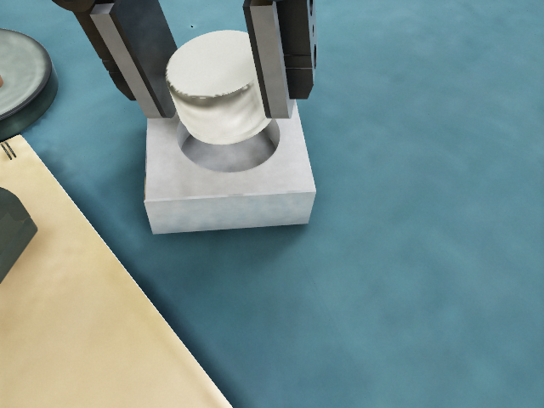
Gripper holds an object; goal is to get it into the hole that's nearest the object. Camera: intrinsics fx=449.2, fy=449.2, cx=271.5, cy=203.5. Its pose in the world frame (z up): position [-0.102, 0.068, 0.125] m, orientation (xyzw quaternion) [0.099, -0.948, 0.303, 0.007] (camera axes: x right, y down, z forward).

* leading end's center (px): (230, 109)
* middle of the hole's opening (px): (228, 132)
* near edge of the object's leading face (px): (230, 144)
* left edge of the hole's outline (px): (176, 131)
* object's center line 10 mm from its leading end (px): (222, 85)
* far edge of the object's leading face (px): (229, 78)
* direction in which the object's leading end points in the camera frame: [0.15, 0.56, 0.82]
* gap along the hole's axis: 6.1 mm
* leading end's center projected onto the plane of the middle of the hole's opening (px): (230, 123)
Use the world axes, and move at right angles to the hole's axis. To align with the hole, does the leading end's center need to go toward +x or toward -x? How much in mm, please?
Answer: 0.5 mm -x
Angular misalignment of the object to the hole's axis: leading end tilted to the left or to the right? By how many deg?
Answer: 13.0° right
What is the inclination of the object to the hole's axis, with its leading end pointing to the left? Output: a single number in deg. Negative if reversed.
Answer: -13.0
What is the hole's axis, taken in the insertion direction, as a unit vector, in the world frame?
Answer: [0.00, 0.00, -1.00]
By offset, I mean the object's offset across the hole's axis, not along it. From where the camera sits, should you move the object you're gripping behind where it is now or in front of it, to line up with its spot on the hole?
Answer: In front
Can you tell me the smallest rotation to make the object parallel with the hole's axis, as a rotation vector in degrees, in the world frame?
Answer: [3, -13, 0]
